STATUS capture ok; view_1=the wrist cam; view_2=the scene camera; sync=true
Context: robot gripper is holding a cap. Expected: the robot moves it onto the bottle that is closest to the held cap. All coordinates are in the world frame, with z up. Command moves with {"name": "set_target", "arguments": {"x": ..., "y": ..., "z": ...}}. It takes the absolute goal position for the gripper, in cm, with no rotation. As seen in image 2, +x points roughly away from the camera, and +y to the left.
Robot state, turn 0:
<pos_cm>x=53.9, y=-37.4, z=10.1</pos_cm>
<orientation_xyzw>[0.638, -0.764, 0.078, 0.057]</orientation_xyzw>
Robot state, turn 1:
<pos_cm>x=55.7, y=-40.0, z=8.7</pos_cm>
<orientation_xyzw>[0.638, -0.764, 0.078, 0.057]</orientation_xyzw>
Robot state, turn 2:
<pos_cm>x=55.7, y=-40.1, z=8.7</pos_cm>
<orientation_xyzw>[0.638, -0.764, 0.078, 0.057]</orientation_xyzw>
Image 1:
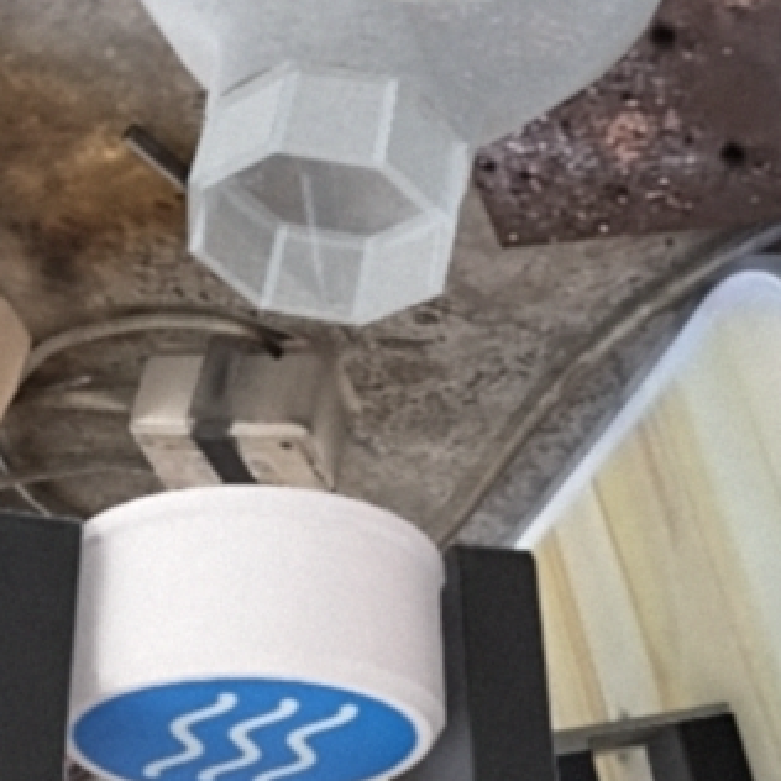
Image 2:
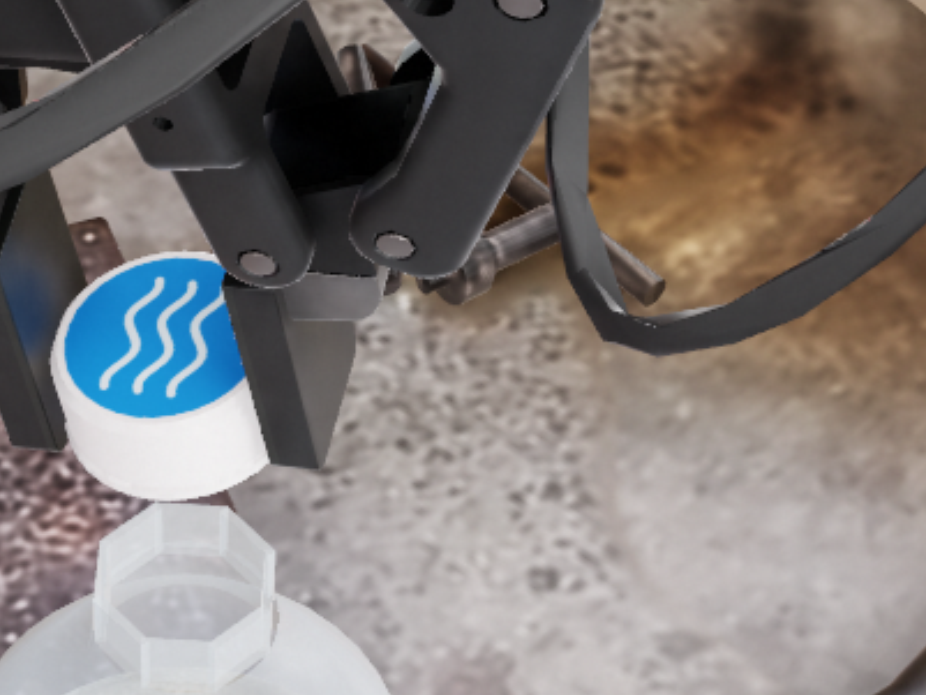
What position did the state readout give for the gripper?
x=55.7, y=-40.1, z=8.7

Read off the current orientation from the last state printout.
[0.638, -0.764, 0.078, 0.057]

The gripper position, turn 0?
x=53.9, y=-37.4, z=10.1

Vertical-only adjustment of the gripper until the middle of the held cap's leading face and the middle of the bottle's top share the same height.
{"name": "set_target", "arguments": {"x": 55.7, "y": -40.1, "z": 5.3}}
